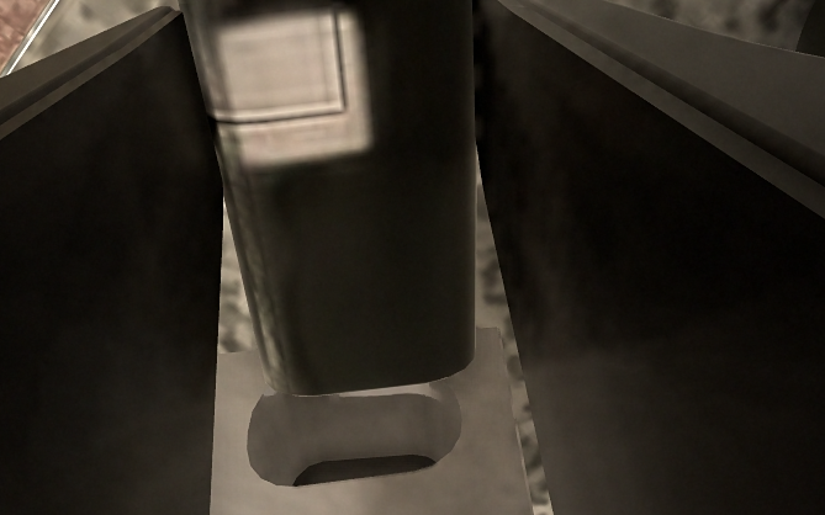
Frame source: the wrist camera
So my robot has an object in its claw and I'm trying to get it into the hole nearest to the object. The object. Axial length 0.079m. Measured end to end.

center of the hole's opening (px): x=353, y=422
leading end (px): x=369, y=360
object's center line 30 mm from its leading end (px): x=341, y=113
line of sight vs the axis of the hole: 27°
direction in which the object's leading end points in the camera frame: [0.08, 0.81, 0.58]
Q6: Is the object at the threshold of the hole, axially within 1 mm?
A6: no
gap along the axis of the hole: 14.0 mm
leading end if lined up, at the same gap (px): x=341, y=367
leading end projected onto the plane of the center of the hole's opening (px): x=378, y=415
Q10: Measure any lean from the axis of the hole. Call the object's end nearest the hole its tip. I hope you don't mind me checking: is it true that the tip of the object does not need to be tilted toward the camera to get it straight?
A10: Yes
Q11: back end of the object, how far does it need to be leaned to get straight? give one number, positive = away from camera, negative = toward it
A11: -19°
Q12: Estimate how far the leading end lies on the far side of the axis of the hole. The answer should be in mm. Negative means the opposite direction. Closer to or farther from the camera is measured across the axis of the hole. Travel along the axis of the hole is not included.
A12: +0.2
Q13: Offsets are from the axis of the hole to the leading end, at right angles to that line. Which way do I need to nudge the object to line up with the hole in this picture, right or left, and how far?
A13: Left, 3.3 mm
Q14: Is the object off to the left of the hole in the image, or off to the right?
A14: It's off to the right.
